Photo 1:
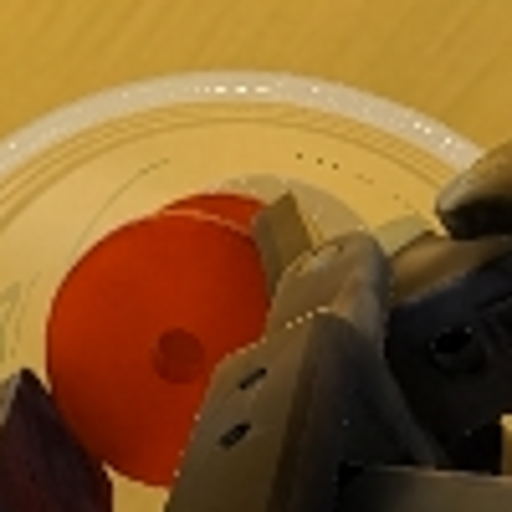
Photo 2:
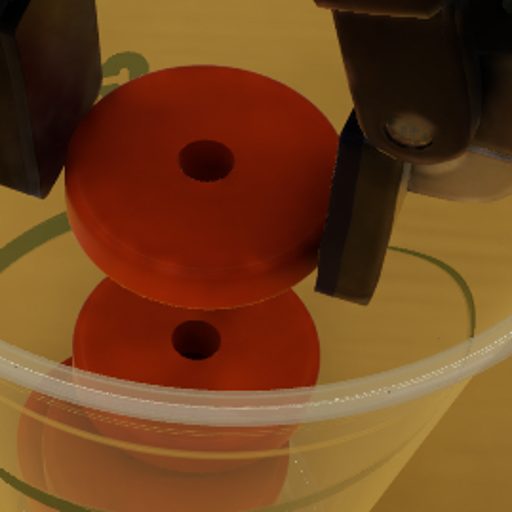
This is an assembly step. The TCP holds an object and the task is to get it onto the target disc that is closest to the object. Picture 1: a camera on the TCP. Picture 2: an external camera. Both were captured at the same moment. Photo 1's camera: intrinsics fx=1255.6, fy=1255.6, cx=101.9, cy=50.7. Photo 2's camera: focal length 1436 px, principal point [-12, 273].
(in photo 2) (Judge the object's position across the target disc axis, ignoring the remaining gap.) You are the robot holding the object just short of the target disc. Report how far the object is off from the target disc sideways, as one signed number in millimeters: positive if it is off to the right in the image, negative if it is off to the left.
-1.1 mm

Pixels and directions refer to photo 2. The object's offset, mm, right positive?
-1.1 mm

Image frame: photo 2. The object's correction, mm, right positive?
1.1 mm

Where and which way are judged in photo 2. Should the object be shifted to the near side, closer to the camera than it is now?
Yes
